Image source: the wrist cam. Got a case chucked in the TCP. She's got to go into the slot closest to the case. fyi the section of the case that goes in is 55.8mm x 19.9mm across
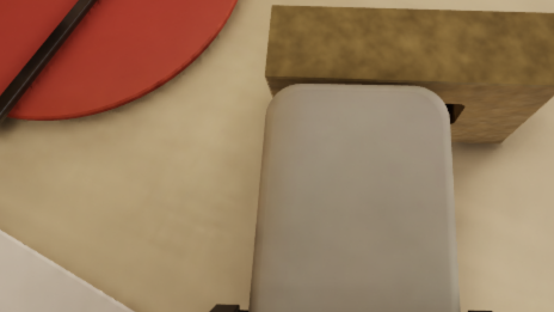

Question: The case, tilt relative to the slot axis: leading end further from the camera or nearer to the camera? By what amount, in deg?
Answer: nearer, 1°
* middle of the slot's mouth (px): [381, 112]
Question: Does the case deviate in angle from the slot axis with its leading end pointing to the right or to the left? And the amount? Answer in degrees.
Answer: 0°
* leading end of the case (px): [357, 93]
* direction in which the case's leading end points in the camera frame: [0.03, -0.94, 0.35]
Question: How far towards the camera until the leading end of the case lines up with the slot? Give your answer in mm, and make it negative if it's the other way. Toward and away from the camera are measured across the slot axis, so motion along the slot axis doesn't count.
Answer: -26.8
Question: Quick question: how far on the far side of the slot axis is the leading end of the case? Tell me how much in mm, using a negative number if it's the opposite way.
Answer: -26.8
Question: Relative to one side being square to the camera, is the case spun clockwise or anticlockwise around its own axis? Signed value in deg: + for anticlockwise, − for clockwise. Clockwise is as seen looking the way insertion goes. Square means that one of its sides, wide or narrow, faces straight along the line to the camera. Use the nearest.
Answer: -1
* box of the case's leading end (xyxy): [284, 80, 432, 105]
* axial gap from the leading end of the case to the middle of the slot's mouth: 3.5 mm
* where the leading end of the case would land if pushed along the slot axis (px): [357, 83]
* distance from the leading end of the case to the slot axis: 28.2 mm
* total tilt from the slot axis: 1°
